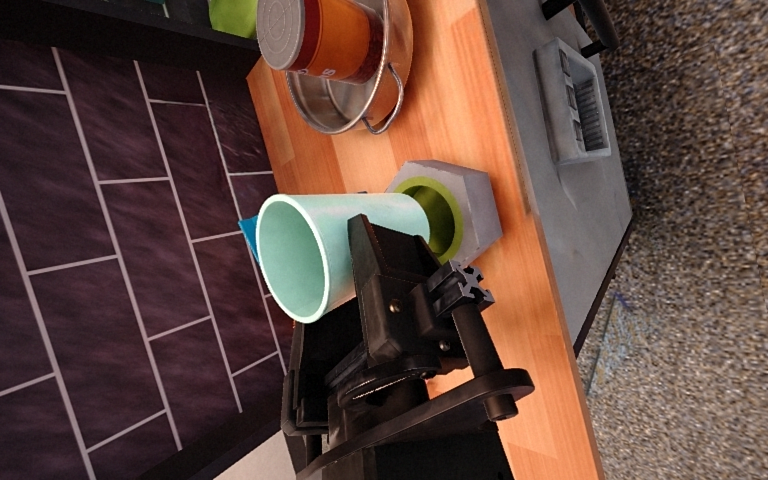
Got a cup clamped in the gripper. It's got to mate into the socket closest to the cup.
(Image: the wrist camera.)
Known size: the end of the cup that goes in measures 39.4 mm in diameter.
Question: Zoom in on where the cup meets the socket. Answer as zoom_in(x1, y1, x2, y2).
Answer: zoom_in(270, 100, 560, 390)
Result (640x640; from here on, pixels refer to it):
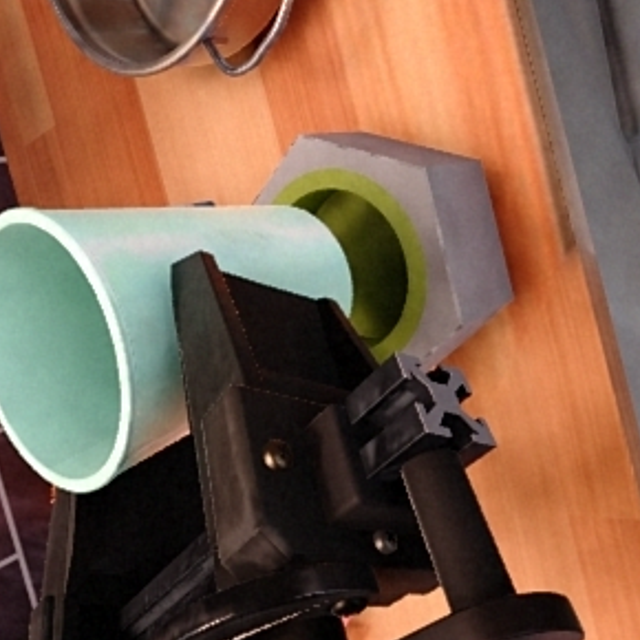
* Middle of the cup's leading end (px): (289, 283)
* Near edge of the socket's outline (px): (403, 251)
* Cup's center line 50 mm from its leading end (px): (117, 332)
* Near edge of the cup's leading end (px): (351, 264)
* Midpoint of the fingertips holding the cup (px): (179, 374)
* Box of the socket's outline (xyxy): [269, 188, 408, 354]
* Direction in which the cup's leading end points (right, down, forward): [0.67, -0.20, 0.72]
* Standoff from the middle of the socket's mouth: 14 mm
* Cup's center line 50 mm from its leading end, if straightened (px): (116, 335)
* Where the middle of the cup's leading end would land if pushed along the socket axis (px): (325, 273)
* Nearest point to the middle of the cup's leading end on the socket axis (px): (297, 284)
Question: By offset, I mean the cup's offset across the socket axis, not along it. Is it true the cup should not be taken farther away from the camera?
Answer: Yes
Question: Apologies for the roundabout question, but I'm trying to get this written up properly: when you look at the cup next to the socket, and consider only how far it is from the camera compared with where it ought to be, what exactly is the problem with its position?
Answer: It's too far from the camera
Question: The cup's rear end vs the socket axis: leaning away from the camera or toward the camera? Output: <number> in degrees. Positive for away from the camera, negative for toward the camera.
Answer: -1
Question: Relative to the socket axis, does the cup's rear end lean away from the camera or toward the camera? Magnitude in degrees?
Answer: Toward, 1°
